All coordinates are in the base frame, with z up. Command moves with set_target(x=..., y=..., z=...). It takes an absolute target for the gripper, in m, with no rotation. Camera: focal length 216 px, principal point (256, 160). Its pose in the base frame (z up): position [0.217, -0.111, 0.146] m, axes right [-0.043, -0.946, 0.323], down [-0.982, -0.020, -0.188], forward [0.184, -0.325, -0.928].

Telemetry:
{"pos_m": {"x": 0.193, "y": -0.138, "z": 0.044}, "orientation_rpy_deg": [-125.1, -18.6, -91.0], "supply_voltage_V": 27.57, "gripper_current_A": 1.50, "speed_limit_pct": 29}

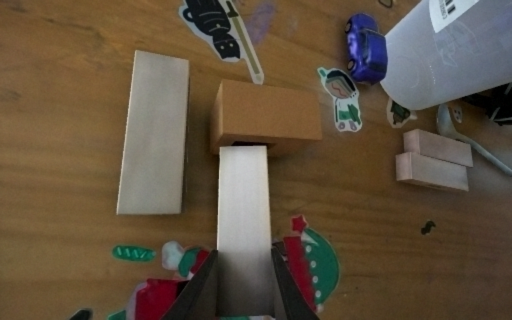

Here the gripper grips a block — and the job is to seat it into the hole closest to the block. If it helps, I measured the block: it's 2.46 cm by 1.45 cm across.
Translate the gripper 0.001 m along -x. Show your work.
Now at {"x": 0.193, "y": -0.138, "z": 0.044}
Move by {"x": -0.001, "y": 0.000, "z": 0.000}
x: 0.193 - 0.001 = 0.192
y: -0.138 + 0.000 = -0.138
z: 0.044 + 0.000 = 0.044
Answer: set_target(x=0.192, y=-0.138, z=0.044)
